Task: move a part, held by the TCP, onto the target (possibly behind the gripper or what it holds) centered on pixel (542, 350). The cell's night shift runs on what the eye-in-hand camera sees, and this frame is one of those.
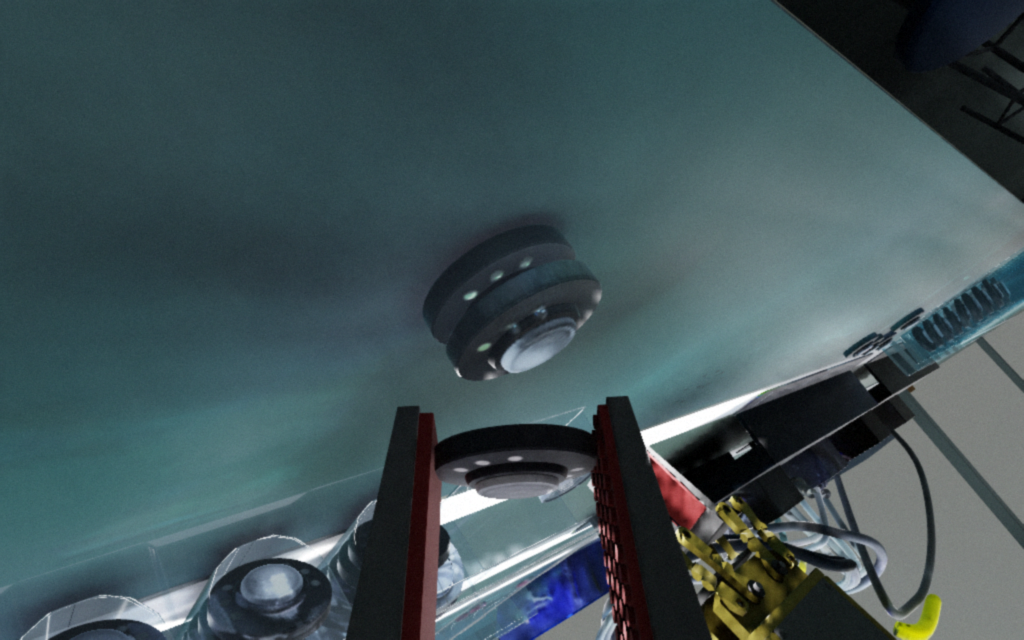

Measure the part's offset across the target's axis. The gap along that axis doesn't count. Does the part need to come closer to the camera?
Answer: Yes.
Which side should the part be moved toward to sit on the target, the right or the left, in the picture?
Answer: right
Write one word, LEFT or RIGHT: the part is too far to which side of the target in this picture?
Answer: LEFT
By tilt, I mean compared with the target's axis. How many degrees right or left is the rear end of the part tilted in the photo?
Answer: 25.5° left.
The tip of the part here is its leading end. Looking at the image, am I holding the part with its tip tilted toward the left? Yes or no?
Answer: No
